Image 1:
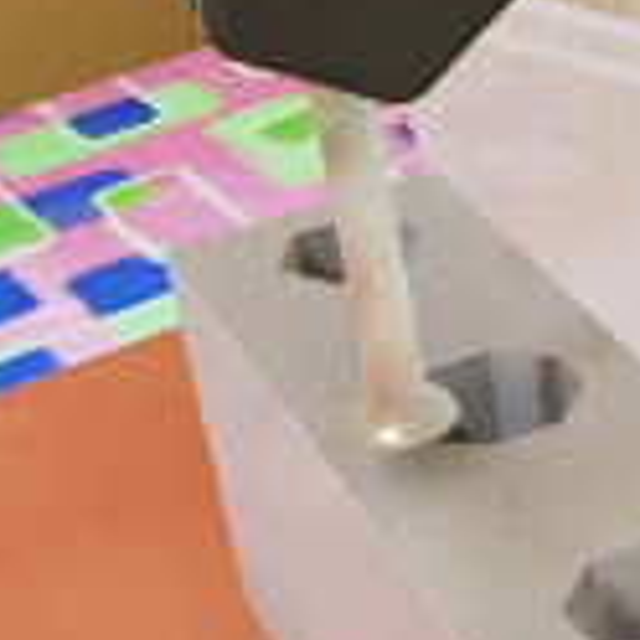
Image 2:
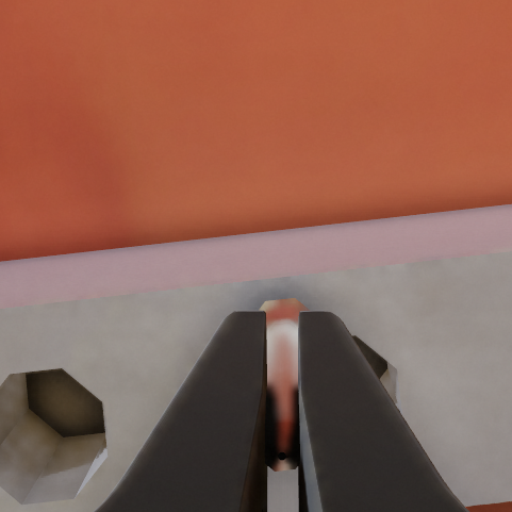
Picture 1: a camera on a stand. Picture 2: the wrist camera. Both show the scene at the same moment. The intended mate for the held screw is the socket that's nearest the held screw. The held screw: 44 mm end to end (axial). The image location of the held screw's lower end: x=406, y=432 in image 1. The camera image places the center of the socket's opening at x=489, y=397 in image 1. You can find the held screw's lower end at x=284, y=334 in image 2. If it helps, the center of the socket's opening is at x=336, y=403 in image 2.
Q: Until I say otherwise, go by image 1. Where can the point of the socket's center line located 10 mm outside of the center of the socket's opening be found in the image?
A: x=469, y=275

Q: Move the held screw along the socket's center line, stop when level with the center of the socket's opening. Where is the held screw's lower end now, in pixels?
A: x=411, y=456

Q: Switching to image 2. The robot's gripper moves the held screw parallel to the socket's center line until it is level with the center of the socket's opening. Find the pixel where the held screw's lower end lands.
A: x=284, y=330

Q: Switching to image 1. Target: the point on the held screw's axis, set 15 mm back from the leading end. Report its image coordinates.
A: x=368, y=240

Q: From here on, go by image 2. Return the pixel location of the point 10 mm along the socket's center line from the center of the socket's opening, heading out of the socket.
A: x=339, y=429

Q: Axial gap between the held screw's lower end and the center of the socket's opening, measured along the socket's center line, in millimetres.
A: 2 mm

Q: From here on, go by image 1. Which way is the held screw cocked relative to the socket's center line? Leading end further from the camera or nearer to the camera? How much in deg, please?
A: 0 deg

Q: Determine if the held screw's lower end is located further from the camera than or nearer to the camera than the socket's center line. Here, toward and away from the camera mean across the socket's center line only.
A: nearer
